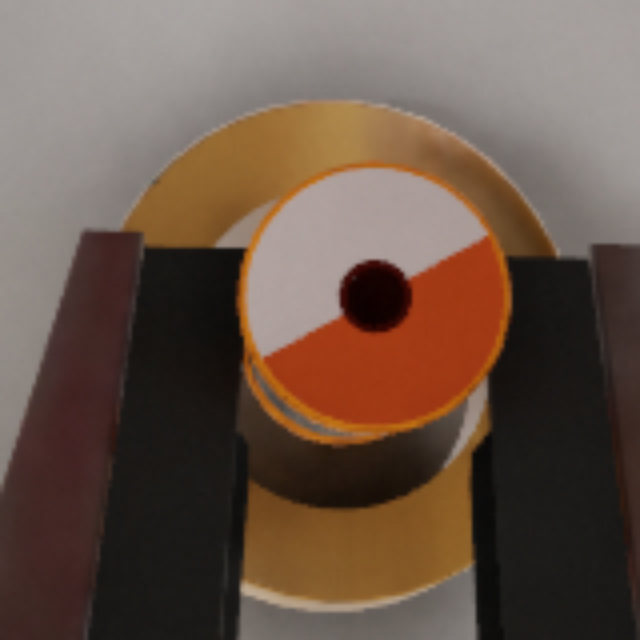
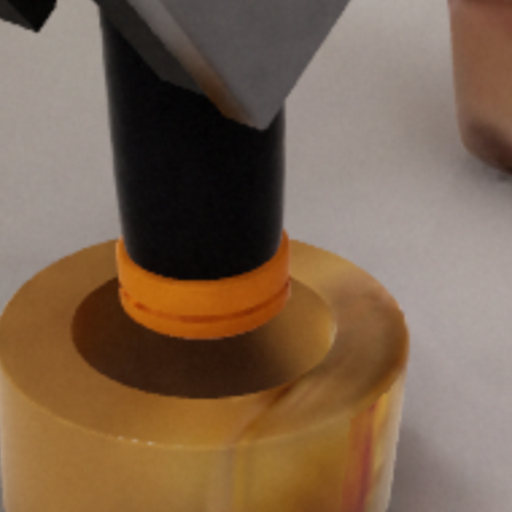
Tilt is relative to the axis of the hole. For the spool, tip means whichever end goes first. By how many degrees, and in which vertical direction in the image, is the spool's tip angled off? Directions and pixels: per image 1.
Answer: 4° up
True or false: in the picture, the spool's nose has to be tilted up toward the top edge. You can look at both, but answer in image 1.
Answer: False
